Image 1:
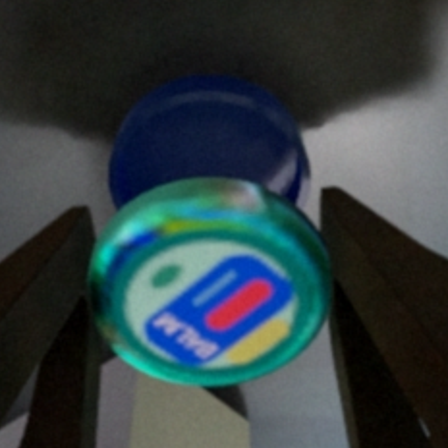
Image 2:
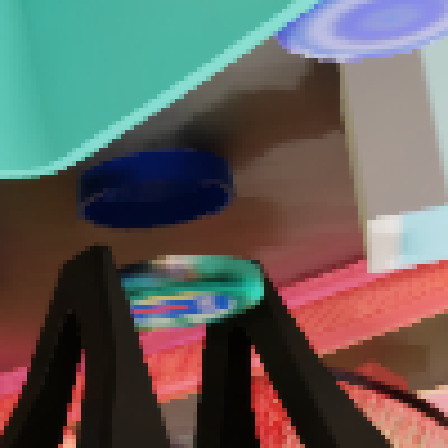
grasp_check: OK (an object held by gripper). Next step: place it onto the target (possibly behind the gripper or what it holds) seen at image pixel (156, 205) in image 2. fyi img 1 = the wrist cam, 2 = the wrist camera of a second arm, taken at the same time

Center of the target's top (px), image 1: (209,182)
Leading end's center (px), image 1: (210,279)
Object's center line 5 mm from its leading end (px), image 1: (210,300)
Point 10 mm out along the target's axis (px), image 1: (208,217)
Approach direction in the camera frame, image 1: [0.01, -0.54, 0.84]
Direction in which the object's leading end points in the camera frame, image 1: [-0.02, -0.53, 0.85]
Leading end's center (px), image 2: (174,281)
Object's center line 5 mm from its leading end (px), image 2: (176,302)
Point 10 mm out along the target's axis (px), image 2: (160,245)
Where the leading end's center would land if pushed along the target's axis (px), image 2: (165,199)
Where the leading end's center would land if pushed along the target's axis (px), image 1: (212,203)
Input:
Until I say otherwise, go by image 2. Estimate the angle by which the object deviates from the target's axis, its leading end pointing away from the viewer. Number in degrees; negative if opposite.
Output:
0
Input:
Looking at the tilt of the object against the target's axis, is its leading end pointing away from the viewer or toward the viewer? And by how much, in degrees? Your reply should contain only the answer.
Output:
0°
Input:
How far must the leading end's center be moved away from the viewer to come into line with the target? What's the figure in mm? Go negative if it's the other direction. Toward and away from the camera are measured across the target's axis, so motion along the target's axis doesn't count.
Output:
3.6
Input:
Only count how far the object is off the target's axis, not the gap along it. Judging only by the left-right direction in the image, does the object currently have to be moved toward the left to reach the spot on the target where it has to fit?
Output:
Yes
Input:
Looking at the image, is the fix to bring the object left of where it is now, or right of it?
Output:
The fix is to bring it left.
